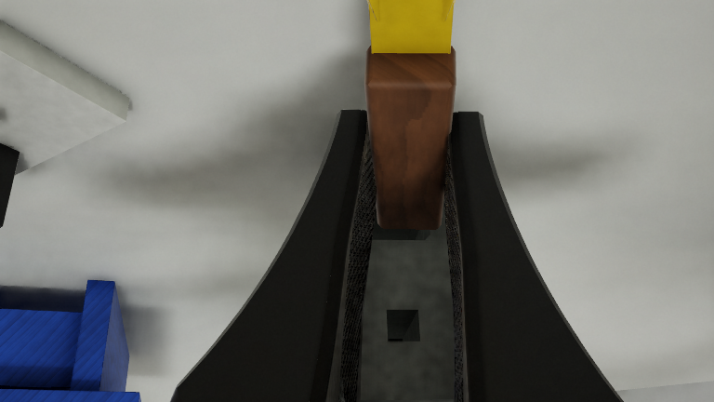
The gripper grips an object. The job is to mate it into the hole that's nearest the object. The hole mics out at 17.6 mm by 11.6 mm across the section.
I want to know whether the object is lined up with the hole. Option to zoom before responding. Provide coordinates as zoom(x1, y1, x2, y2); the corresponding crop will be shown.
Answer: zoom(310, 100, 530, 320)
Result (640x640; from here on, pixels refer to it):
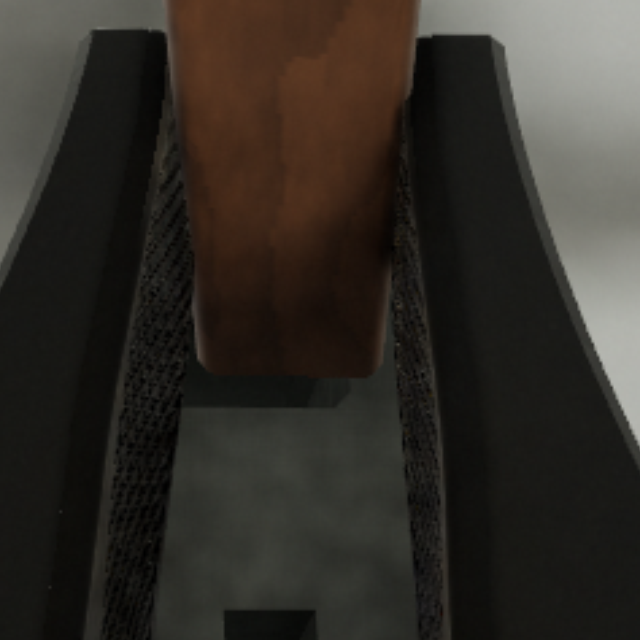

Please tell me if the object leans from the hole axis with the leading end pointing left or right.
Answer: right
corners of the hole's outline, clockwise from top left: (158, 293), (342, 296), (352, 408), (162, 406)

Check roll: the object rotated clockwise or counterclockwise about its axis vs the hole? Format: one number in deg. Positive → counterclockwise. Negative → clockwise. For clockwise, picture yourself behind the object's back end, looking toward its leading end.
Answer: -5
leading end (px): (290, 331)
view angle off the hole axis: 27 deg

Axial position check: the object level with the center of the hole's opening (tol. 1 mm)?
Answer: no
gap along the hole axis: 10.5 mm
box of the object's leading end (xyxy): [198, 278, 381, 384]

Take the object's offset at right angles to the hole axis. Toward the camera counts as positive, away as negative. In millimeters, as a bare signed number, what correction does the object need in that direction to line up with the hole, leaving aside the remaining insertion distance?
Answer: -2.3

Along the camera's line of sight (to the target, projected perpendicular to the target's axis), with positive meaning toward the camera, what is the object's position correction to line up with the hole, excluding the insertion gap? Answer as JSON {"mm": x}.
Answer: {"mm": -2.3}
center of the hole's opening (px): (254, 350)
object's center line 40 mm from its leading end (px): (292, 88)

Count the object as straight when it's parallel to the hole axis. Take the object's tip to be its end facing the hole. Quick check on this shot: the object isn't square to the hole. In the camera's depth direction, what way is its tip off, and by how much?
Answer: Away from the camera, 3°

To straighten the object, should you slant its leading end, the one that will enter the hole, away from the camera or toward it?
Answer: toward
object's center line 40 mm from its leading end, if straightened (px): (378, 82)
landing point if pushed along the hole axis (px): (272, 380)
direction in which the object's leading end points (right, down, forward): [0.07, 0.44, 0.89]
